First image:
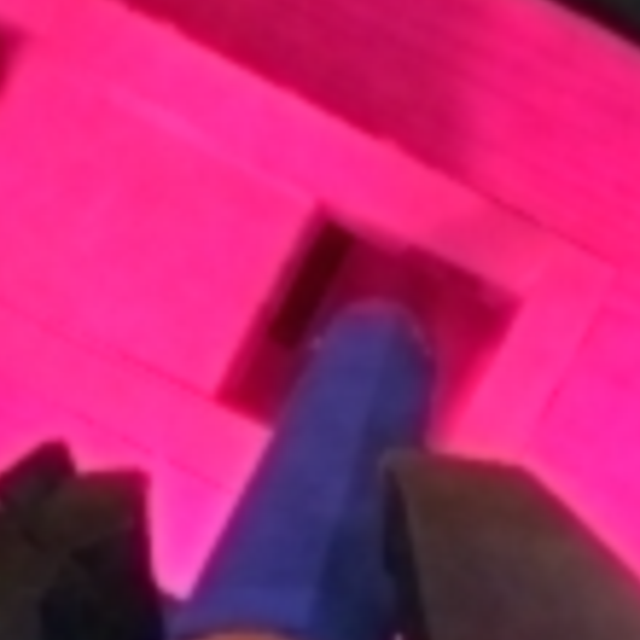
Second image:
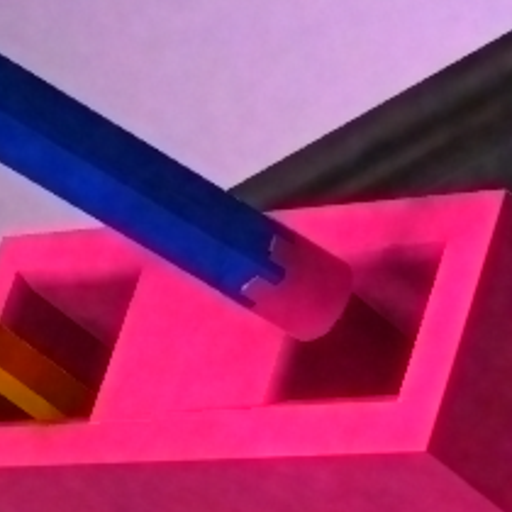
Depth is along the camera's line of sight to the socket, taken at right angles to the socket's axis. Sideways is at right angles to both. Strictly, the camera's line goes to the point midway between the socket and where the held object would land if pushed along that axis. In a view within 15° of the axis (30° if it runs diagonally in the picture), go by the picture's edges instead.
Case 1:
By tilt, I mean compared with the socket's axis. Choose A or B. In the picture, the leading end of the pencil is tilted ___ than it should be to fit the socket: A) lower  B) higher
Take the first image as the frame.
A
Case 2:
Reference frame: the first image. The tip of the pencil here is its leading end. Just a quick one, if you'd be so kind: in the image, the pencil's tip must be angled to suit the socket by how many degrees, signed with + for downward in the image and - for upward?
-2°
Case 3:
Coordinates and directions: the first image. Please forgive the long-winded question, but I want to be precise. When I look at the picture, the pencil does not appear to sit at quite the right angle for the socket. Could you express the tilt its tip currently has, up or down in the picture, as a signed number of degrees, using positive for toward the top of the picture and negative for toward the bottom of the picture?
-2°
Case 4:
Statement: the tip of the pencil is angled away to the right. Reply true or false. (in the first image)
true
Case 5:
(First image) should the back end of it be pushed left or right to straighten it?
right
